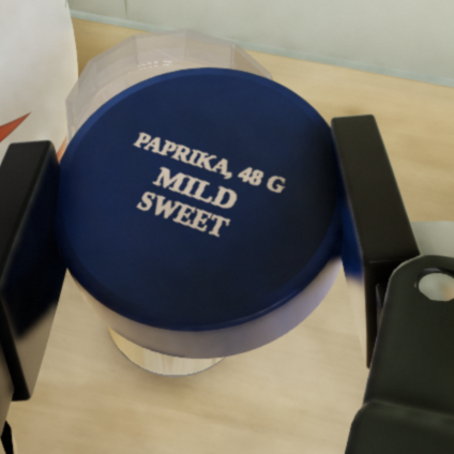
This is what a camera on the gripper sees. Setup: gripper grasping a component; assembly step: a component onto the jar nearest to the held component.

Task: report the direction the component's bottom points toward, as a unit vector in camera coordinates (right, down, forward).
[0.09, 0.57, 0.82]
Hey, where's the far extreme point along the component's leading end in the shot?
(202,103)
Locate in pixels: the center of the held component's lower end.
(206,219)
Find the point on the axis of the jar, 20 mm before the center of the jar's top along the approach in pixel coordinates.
(172,42)
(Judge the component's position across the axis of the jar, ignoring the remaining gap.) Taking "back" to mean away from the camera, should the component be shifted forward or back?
back
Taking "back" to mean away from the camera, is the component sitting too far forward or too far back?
too far forward
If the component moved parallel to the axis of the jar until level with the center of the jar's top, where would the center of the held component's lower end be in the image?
(205,231)
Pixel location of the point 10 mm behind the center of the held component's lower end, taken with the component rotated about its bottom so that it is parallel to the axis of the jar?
(206,189)
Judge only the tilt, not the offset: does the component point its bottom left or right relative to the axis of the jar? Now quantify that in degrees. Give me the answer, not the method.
Right, 7 degrees
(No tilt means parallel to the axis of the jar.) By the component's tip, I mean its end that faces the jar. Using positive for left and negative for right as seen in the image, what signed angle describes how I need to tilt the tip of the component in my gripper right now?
7°
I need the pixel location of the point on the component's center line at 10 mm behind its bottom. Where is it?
(199,192)
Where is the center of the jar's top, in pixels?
(174,108)
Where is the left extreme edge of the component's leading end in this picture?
(66,230)
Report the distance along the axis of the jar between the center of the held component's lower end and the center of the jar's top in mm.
4.6 mm
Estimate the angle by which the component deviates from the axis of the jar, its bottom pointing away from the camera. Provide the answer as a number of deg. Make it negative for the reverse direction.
2
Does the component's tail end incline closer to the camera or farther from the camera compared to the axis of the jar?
Closer
